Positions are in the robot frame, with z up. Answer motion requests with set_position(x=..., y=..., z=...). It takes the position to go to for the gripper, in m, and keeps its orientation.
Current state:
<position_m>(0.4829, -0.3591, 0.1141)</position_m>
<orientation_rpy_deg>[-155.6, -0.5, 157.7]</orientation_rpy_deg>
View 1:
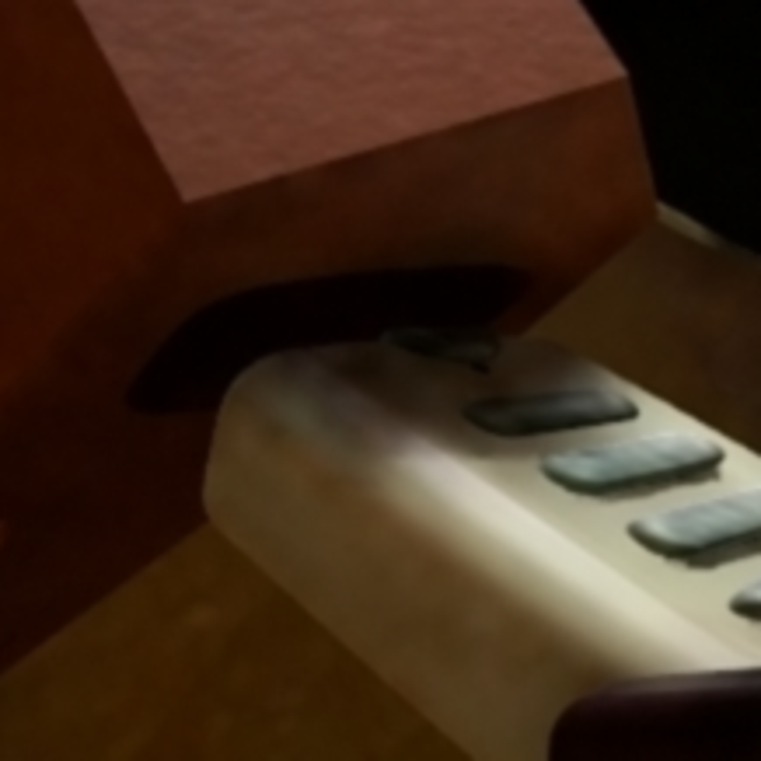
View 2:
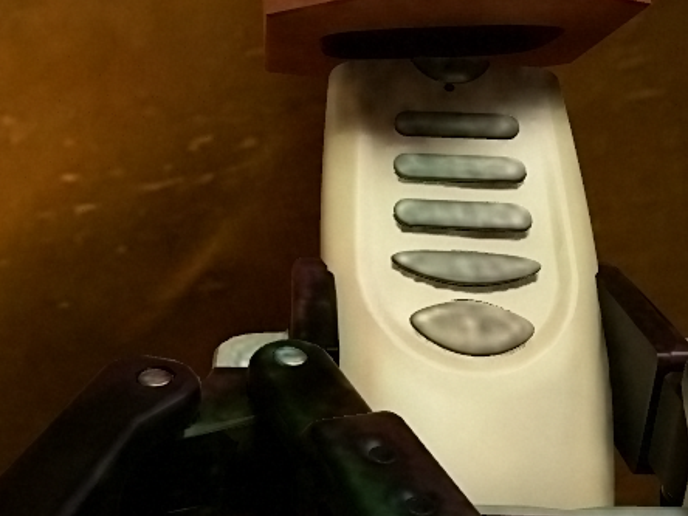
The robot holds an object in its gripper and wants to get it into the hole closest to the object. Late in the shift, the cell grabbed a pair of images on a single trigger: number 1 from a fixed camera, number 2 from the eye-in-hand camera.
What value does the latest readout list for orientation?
[-155.6, -0.5, 157.7]
